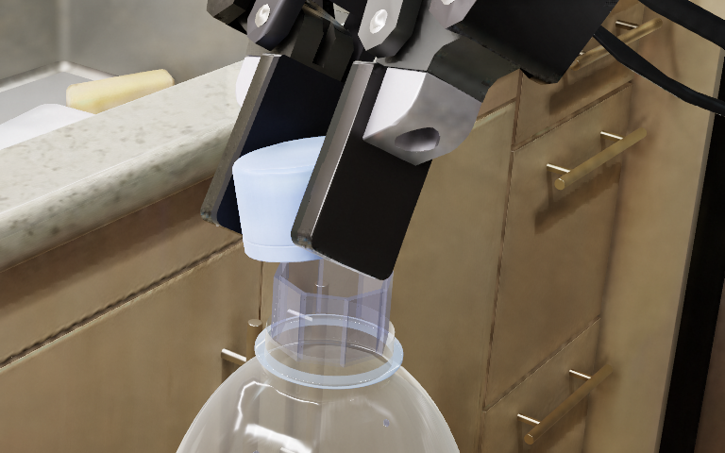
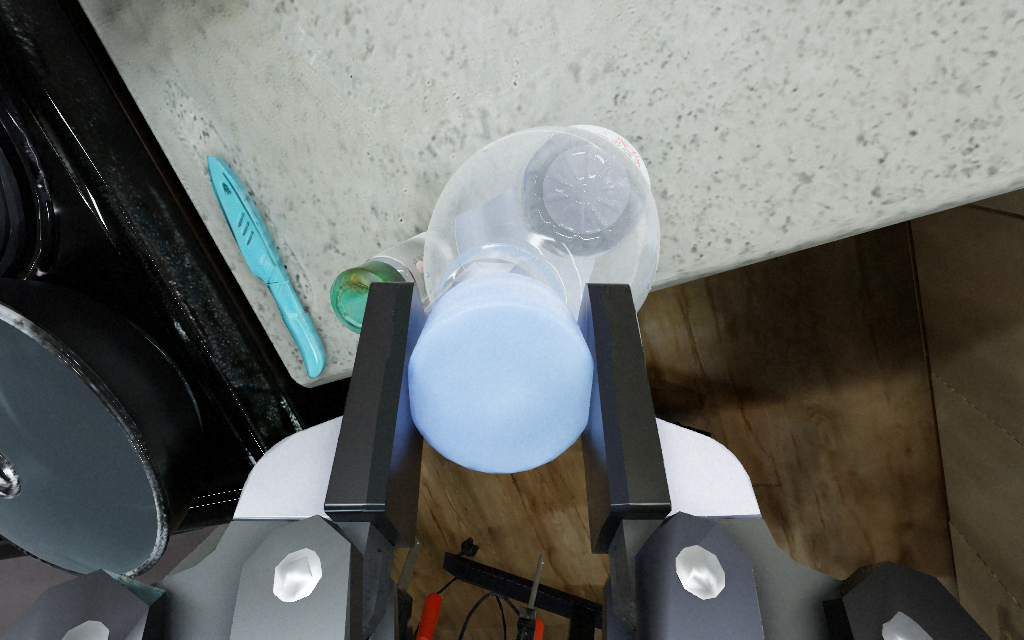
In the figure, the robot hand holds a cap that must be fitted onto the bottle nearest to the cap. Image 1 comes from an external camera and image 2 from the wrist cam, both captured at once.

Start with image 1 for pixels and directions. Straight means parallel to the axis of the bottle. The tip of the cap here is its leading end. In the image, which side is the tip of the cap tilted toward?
Right
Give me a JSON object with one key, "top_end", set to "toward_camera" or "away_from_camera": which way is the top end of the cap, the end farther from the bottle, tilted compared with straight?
{"top_end": "away_from_camera"}
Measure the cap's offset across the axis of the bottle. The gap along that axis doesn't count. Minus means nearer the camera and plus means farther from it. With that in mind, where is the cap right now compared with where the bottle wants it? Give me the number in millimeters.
+5.0 mm
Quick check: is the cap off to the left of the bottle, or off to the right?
It's off to the left.
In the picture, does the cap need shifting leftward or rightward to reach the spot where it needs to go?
It needs shifting rightward.
